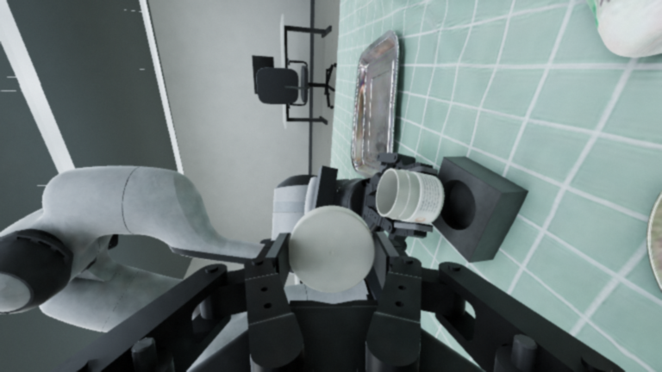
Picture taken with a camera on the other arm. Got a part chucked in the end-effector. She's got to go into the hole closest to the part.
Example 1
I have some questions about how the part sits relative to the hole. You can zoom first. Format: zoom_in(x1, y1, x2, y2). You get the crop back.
zoom_in(370, 130, 510, 270)
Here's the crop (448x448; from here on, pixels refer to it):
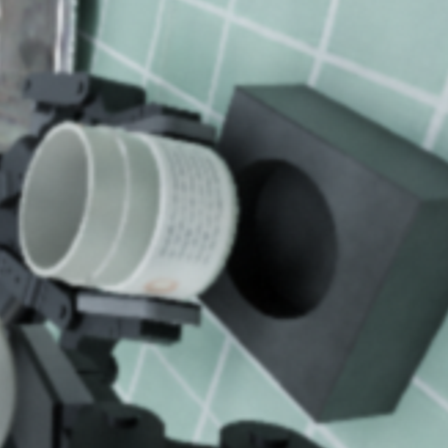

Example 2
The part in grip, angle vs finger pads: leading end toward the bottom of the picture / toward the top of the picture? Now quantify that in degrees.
Up, 0.2 degrees

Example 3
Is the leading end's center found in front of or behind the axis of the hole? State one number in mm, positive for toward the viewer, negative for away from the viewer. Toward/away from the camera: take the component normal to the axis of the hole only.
+0.9

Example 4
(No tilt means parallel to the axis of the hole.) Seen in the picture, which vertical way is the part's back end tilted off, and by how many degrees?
Up, 12.7°

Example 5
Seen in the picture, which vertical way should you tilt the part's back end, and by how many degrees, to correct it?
Down, 12.7°

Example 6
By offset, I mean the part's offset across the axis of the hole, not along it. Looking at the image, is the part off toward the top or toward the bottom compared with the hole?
It's off toward the top of the image.

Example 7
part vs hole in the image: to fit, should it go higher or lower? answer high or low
low
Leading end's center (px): x=189, y=224
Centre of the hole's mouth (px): x=272, y=238
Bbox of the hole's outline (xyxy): [218, 158, 337, 319]
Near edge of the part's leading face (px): x=241, y=219
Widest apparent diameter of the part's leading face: 151 px
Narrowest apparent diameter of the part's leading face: 93 px
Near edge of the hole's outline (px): x=336, y=235
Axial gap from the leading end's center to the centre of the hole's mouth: 29.6 mm
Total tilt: 12.7 degrees
